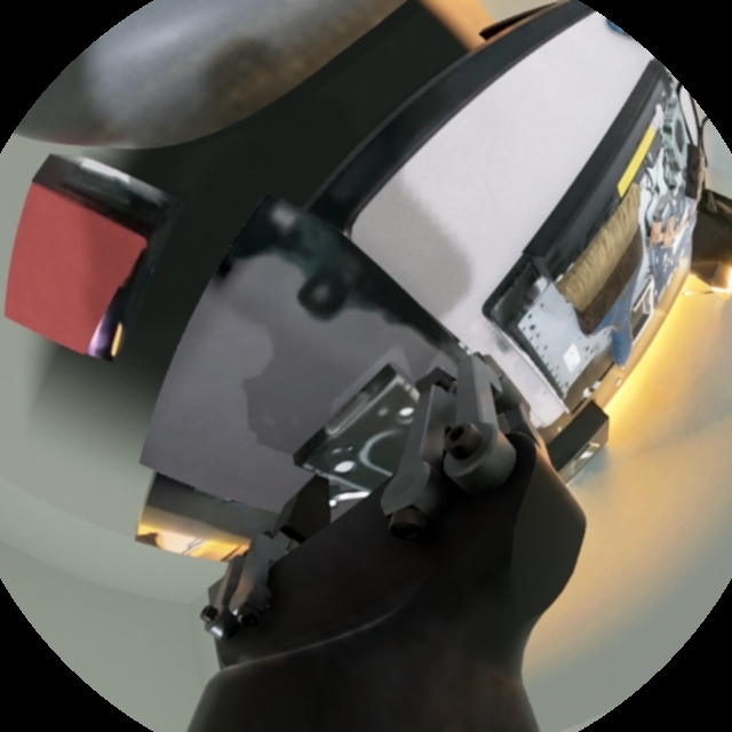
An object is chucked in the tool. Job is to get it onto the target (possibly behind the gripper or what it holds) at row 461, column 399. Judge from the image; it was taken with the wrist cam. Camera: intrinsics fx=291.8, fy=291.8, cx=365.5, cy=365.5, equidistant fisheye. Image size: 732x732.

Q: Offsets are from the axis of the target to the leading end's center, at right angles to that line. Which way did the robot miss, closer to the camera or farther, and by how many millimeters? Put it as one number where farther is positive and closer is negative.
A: -31.5 mm
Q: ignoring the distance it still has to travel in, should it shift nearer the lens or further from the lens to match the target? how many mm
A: further from the lens, 31.5 mm
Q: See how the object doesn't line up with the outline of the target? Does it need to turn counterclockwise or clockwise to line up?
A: counterclockwise
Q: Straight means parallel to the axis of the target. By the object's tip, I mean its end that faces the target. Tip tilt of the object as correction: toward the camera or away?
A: As correction, the tip should be tilted 5° toward the camera.
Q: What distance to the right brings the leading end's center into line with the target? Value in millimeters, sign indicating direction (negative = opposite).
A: 1.1
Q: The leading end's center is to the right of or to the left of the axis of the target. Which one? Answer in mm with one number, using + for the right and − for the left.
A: -1.1
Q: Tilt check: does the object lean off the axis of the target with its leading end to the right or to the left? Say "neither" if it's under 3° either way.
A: neither
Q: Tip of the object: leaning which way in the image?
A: Left
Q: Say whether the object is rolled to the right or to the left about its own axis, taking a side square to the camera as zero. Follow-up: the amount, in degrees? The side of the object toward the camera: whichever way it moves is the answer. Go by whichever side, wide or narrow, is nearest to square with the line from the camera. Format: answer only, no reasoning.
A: 18° left
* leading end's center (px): [389, 446]
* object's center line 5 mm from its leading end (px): [392, 451]
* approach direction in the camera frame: [-0.32, -0.54, 0.78]
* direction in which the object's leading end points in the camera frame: [-0.33, -0.46, 0.83]
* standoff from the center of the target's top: 6.5 mm
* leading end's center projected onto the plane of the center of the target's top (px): [385, 438]
